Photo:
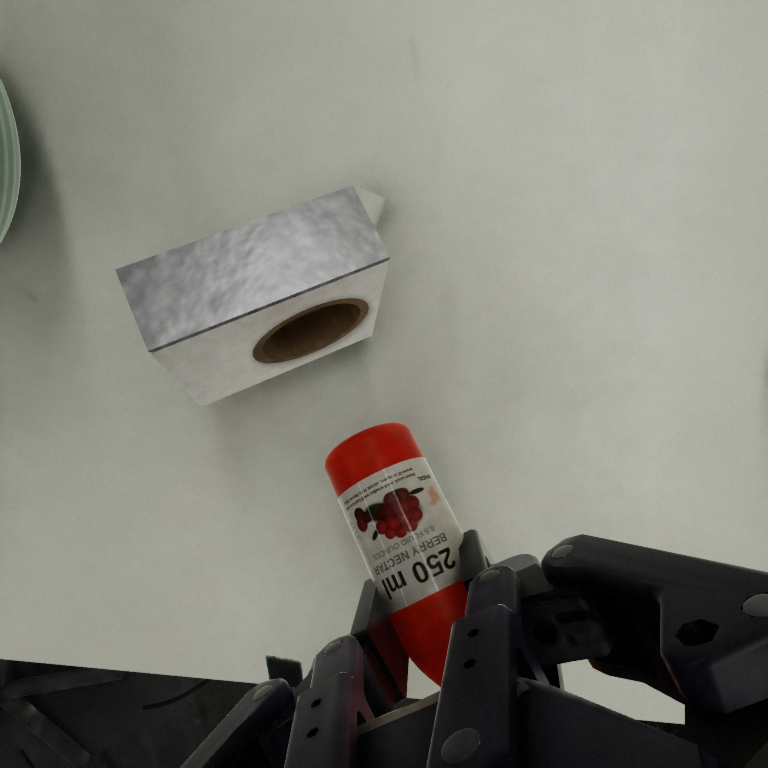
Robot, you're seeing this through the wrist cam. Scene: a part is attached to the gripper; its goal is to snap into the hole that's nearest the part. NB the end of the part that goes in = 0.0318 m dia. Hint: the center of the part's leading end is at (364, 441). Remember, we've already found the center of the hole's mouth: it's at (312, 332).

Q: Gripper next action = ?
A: Tilt the part's tail end 8.5° away from the camera, pivoting on its leading end. Move the part 23 mm towards the camera. Then guide it straight in.
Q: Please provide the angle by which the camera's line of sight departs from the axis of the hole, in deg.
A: 70.7°
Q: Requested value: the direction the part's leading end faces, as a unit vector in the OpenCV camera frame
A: [-0.42, -0.84, 0.34]
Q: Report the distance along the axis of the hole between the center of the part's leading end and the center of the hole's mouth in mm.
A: 35 mm
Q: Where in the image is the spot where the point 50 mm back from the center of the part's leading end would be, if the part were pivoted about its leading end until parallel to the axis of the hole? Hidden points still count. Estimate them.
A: (430, 580)
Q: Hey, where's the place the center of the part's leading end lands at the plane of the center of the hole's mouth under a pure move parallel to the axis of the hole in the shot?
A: (321, 351)
